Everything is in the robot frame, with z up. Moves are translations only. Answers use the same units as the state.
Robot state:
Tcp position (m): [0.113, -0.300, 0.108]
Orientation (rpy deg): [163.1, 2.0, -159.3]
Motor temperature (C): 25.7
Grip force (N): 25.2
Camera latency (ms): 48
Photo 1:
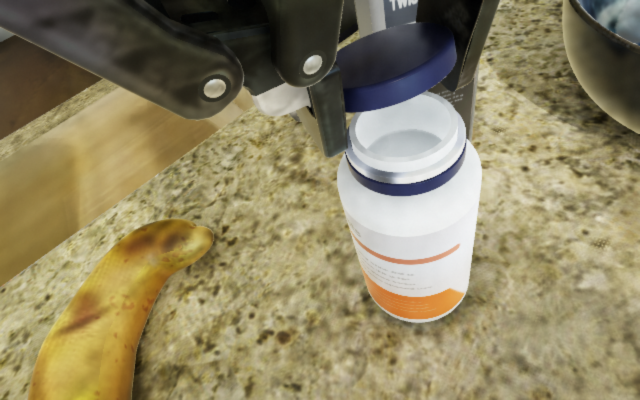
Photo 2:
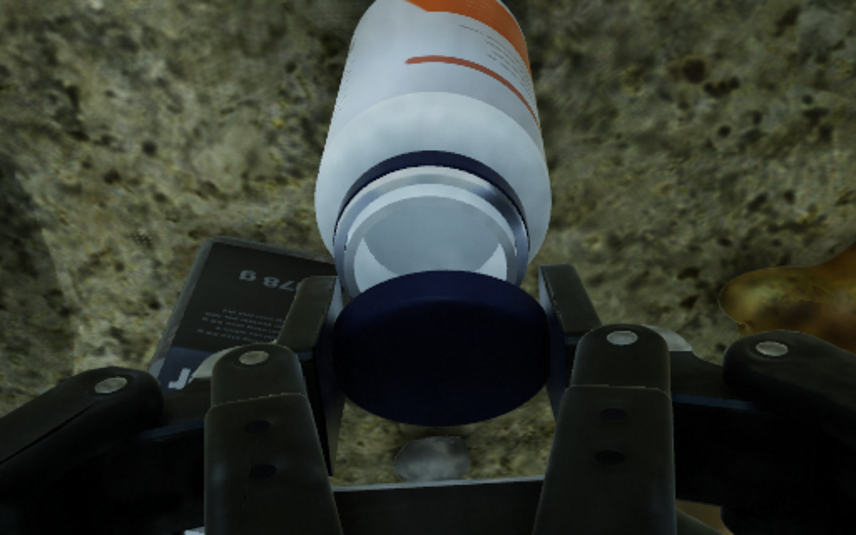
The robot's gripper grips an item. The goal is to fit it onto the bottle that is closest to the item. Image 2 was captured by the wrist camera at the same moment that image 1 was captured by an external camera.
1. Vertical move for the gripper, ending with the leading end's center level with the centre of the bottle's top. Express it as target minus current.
[0.000, 0.000, -0.017]
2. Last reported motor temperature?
25.7 C
